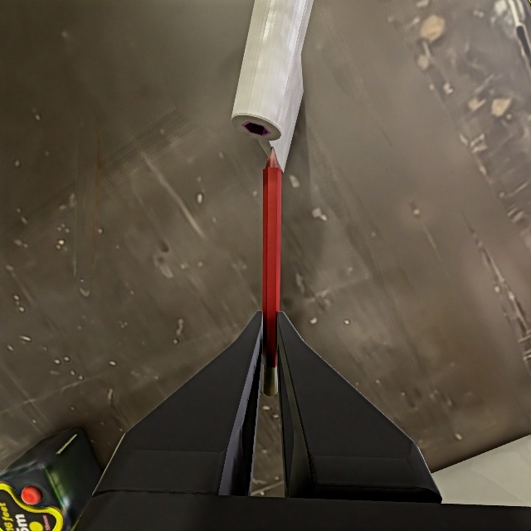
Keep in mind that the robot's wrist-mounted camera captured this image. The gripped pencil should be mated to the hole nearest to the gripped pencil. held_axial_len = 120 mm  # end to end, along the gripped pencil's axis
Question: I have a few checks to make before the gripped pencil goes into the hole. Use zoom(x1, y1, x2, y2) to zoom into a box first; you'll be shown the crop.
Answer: zoom(180, 100, 310, 230)
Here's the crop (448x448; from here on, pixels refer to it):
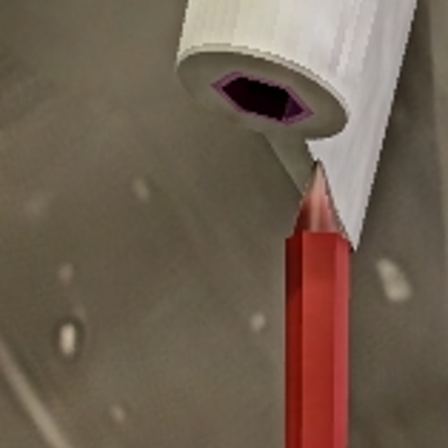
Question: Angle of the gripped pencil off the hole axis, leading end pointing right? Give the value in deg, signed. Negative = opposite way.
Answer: -13
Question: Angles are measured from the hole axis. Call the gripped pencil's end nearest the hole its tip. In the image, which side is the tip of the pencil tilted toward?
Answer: Left
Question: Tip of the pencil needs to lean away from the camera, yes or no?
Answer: No
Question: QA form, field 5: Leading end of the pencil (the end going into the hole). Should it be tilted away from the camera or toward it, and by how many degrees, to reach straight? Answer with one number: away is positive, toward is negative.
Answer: -3°
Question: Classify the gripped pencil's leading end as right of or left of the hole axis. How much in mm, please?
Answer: Right, 8.3 mm
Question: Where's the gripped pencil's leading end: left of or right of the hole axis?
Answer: Right
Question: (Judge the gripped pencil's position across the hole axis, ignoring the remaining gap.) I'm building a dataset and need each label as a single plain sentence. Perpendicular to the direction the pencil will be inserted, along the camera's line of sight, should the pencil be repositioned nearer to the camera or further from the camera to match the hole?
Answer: It should be repositioned nearer to the camera.
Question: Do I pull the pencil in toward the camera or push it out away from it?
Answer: Pull it in toward the camera, 5.8 mm.
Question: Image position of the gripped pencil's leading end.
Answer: (318, 158)
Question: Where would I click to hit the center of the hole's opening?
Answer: (262, 99)
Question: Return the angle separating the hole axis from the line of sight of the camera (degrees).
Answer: 69 deg
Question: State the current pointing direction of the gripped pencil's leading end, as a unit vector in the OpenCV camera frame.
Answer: [0.01, -0.99, -0.13]
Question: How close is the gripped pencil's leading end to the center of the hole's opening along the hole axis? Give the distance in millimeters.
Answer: 2.6 mm
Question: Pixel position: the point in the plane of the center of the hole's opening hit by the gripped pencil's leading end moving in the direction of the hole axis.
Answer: (323, 137)
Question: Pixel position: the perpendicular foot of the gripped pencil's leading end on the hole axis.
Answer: (257, 122)
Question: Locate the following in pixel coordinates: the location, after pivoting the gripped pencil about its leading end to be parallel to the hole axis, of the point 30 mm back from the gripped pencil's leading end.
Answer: (264, 390)
